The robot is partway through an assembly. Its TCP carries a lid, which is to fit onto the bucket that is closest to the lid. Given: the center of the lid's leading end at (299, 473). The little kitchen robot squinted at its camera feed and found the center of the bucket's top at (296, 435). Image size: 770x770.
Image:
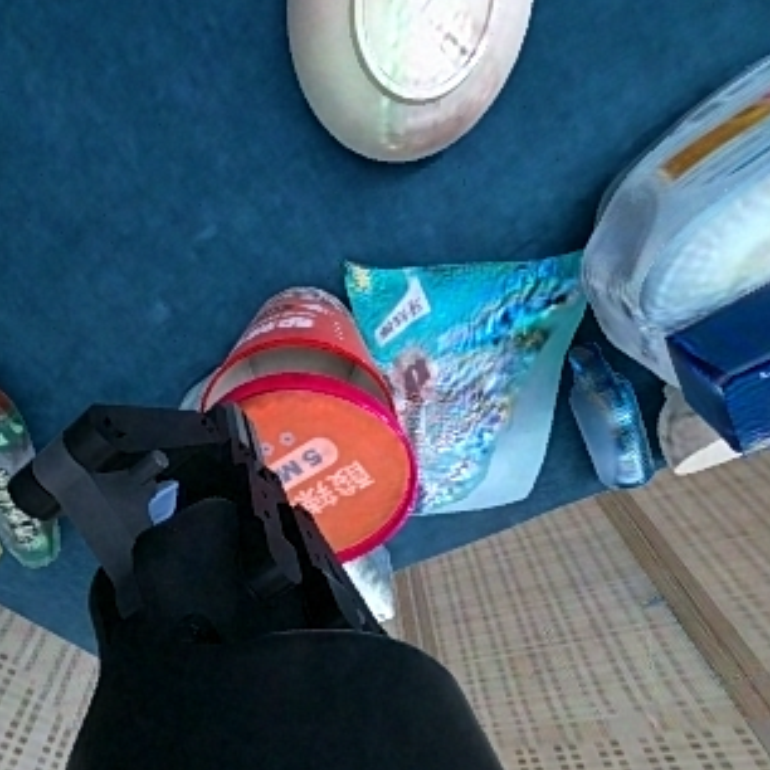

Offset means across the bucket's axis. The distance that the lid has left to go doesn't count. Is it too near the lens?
No

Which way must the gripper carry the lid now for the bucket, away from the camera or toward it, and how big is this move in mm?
Toward the camera, 7.9 mm.

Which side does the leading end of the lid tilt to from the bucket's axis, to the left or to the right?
left

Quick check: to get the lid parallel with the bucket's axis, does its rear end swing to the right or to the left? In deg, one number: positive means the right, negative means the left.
-7

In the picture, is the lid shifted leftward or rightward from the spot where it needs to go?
It's shifted rightward.

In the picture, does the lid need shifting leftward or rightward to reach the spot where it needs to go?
It needs shifting leftward.

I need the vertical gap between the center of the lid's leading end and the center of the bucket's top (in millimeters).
23.1 mm

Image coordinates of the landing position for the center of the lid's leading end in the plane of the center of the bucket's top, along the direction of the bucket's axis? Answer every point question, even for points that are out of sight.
(300, 447)

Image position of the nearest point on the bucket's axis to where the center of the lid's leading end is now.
(294, 461)
